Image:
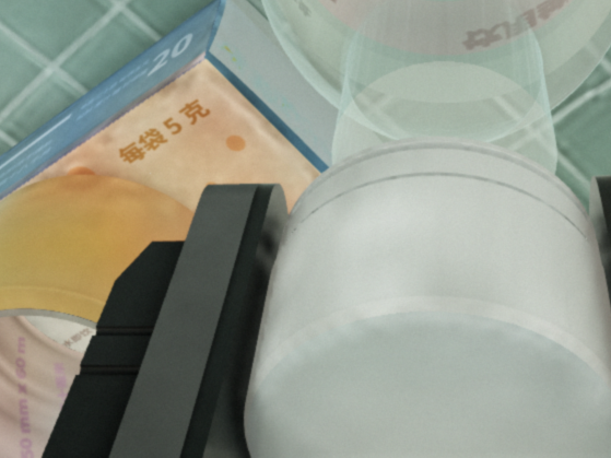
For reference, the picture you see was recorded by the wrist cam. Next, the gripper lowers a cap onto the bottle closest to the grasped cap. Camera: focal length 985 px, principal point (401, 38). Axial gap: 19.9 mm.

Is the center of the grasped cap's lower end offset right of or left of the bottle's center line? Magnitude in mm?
Left, 0.5 mm
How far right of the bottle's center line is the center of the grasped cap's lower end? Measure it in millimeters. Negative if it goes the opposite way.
-0.5
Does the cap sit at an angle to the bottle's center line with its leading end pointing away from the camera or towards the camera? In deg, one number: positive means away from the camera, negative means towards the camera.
-3.2
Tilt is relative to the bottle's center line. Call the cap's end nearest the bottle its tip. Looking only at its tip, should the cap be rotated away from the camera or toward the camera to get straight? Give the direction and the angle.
Away from the camera, 3.2°
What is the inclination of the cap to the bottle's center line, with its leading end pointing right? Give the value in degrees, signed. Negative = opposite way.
0.4
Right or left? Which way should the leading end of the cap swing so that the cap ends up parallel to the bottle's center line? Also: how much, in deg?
Left, 0.4°
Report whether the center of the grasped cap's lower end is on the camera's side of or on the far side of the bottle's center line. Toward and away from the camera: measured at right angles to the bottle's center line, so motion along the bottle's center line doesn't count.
Camera's side
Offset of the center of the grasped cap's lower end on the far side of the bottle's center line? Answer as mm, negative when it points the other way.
-1.6
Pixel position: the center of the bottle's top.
(443, 159)
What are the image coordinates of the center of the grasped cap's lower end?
(438, 263)
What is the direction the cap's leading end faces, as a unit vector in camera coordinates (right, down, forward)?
[0.05, -0.51, 0.86]
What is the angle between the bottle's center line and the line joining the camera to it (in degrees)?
34.5°
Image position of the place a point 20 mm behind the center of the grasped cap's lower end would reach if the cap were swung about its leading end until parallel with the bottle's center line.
(436, 431)
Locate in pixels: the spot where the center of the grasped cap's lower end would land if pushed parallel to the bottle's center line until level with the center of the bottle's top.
(439, 148)
